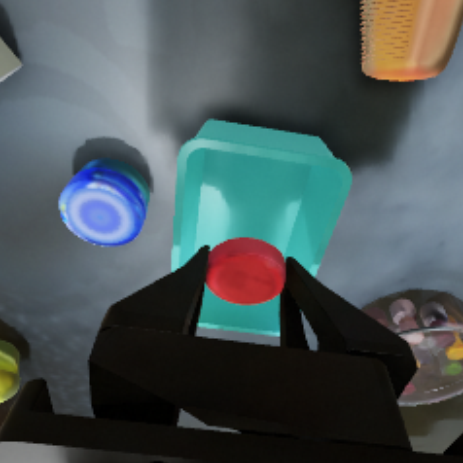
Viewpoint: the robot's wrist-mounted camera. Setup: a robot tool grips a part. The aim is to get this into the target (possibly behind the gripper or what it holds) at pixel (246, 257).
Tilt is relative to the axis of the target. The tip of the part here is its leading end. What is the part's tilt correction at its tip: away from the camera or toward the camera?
The tip needs 6° away from the camera.
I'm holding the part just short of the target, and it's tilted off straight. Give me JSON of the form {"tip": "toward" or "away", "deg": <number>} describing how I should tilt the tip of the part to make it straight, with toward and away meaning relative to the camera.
{"tip": "away", "deg": 6}
